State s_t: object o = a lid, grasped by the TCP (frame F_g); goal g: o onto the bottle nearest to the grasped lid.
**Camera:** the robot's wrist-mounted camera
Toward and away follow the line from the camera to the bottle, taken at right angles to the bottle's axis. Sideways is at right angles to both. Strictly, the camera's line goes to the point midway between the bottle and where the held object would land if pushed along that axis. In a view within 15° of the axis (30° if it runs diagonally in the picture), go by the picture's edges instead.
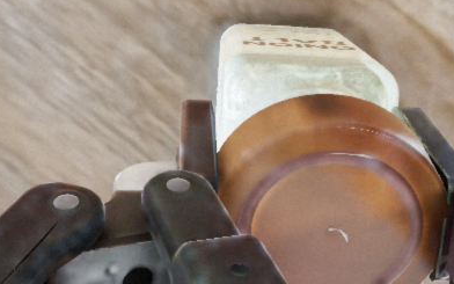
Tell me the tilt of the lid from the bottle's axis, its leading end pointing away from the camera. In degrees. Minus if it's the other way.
-15
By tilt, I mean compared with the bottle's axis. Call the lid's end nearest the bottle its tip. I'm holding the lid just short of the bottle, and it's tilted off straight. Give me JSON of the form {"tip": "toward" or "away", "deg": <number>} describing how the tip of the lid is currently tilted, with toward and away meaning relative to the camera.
{"tip": "toward", "deg": 15}
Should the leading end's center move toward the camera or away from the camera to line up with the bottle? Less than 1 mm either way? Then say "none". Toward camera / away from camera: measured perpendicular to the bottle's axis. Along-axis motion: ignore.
none
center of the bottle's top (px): (314, 177)
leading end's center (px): (318, 194)
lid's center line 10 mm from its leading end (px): (327, 224)
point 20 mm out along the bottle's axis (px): (327, 211)
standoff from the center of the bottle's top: 9 mm
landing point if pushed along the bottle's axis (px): (313, 180)
